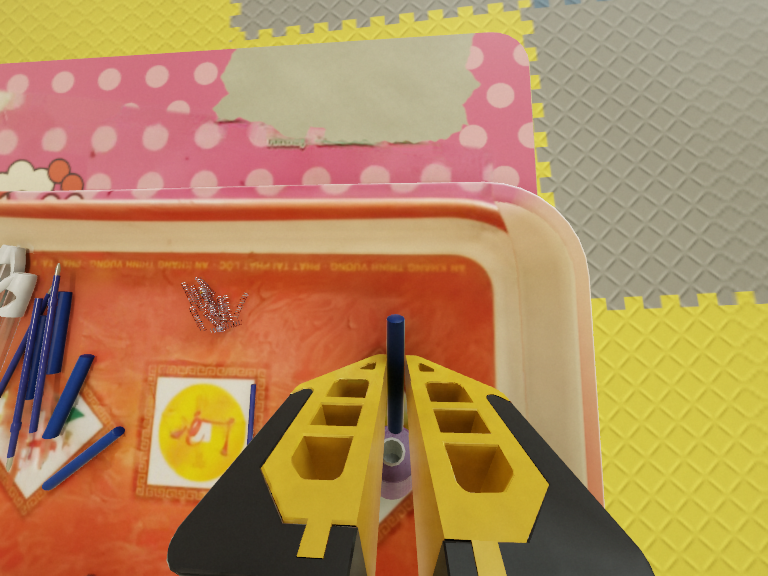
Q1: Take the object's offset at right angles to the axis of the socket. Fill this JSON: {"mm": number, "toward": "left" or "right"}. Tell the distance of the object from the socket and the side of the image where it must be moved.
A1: {"mm": 2, "toward": "left"}
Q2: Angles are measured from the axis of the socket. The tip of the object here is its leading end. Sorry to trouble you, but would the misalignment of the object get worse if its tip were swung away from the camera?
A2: No
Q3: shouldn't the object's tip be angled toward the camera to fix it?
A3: no
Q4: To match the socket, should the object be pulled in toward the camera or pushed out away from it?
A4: Pulled in
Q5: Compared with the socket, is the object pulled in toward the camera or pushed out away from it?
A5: Pushed out
